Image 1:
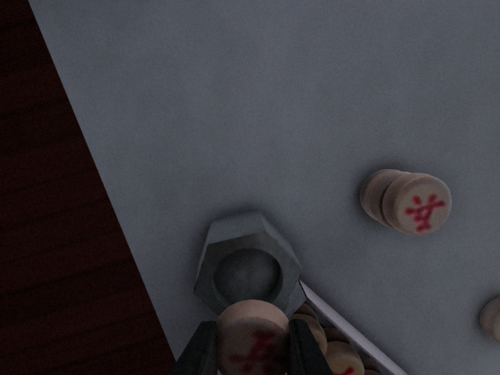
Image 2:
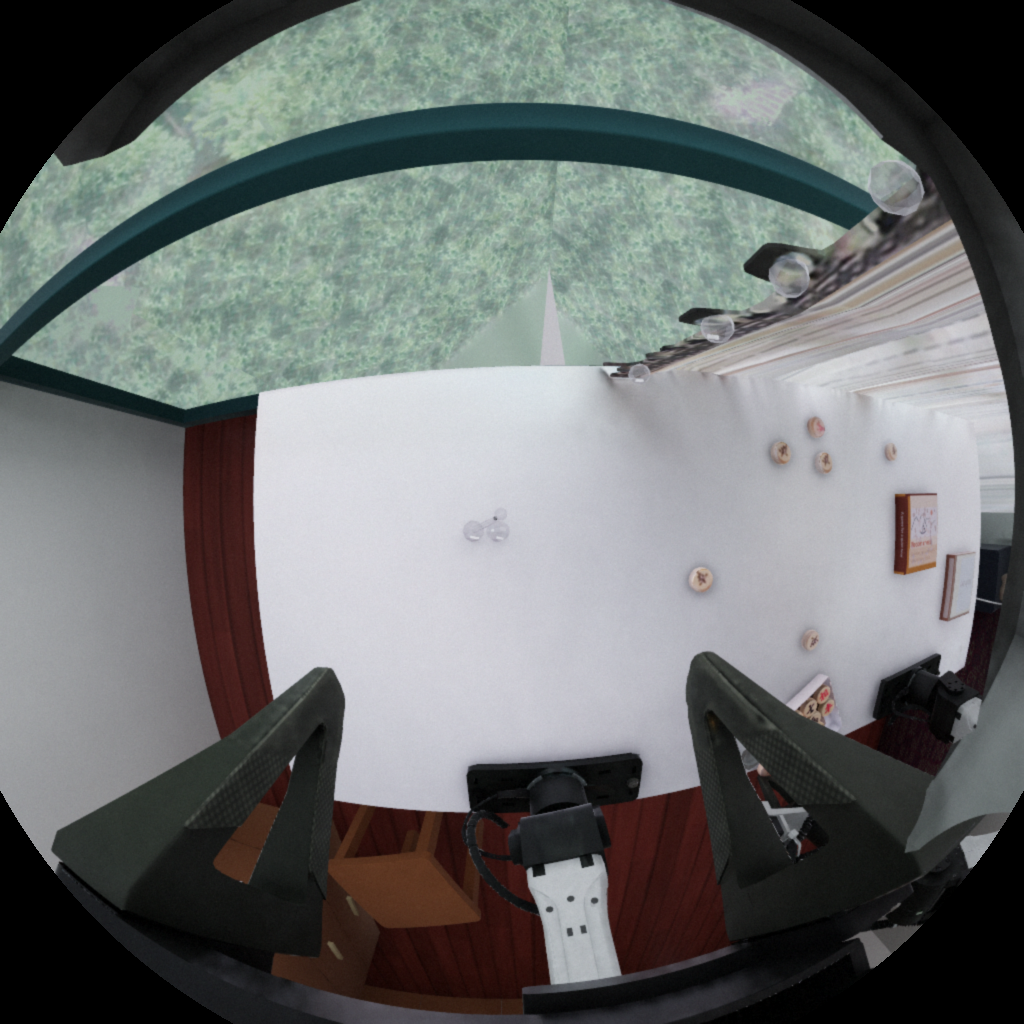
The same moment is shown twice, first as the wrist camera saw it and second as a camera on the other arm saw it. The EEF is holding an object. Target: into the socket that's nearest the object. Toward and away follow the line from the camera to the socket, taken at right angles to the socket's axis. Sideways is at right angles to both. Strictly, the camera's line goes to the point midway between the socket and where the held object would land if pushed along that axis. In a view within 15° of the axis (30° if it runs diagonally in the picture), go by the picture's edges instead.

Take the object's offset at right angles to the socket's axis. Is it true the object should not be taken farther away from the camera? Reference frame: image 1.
Yes

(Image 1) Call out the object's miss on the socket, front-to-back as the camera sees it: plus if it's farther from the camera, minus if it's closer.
+6.1 mm

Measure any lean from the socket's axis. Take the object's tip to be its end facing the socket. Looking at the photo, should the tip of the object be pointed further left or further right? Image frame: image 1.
It should be pointed further left.

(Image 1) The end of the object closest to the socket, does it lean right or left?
It leans right.

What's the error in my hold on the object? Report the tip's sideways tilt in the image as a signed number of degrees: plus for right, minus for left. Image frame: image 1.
6°
